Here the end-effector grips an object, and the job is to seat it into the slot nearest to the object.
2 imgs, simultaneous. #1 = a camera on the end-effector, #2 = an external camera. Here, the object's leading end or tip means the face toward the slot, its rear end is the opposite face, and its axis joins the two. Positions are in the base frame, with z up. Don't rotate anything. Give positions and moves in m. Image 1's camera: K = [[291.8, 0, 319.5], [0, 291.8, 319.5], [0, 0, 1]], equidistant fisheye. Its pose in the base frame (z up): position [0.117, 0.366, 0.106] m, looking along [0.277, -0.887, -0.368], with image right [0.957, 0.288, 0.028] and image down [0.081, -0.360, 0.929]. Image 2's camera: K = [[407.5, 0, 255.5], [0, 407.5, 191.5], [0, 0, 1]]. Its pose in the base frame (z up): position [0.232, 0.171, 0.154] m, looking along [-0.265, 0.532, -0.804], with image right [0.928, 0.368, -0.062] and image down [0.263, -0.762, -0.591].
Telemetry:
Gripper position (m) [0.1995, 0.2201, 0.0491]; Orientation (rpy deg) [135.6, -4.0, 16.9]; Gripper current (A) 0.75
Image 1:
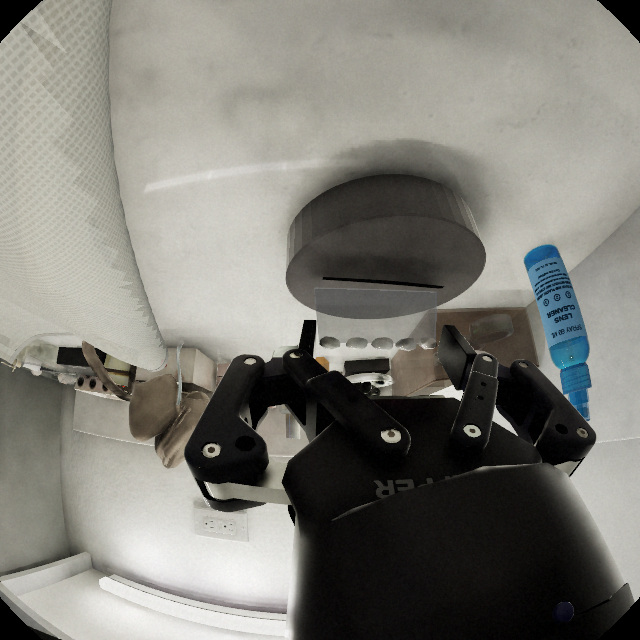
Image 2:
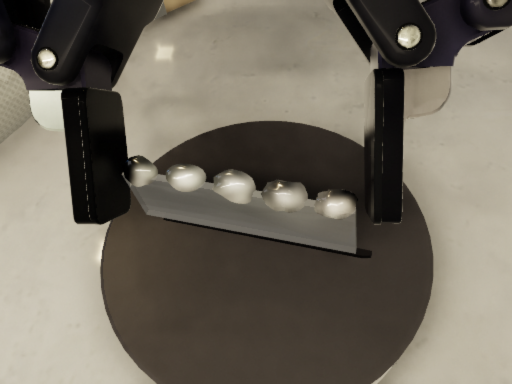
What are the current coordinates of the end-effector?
[0.1995, 0.2201, 0.0491]
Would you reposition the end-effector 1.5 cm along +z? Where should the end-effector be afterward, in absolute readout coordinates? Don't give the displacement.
[0.1995, 0.2201, 0.0641]
